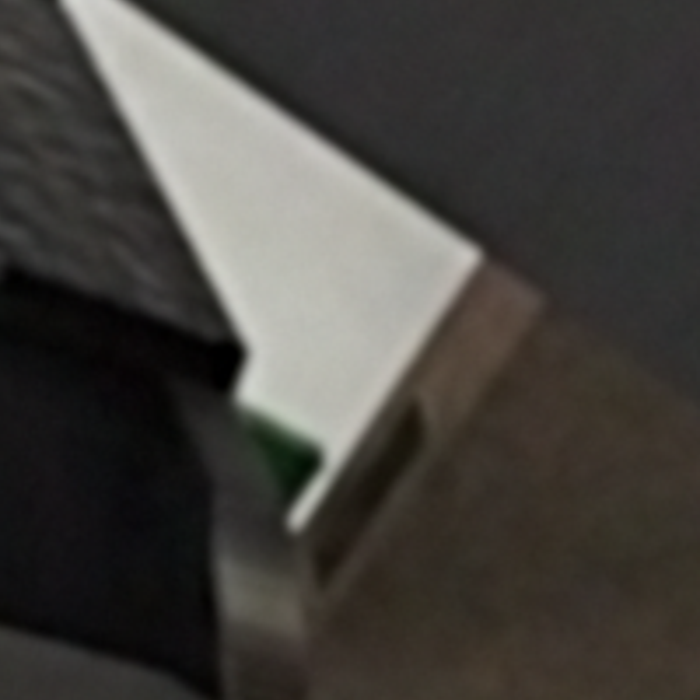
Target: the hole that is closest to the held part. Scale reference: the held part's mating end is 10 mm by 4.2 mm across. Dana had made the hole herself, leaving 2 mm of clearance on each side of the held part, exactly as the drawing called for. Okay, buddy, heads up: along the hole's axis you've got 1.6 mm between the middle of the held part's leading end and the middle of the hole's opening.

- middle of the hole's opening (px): [366, 496]
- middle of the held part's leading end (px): [293, 507]
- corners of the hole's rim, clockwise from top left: [416, 390], [430, 436], [316, 603], [307, 551]
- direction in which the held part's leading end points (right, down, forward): [0.89, 0.45, 0.09]
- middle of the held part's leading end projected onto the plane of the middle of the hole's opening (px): [312, 517]
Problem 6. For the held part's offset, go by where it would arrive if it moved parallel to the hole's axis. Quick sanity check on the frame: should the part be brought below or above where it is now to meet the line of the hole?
Above
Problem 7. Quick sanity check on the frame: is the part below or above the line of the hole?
Below
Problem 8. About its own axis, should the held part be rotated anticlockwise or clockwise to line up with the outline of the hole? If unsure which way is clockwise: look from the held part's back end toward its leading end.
anticlockwise
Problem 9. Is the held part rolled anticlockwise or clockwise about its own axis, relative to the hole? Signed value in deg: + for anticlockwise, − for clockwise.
-5
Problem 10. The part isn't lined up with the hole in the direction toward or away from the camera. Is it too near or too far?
Too far
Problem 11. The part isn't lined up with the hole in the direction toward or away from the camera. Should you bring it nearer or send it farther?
Nearer
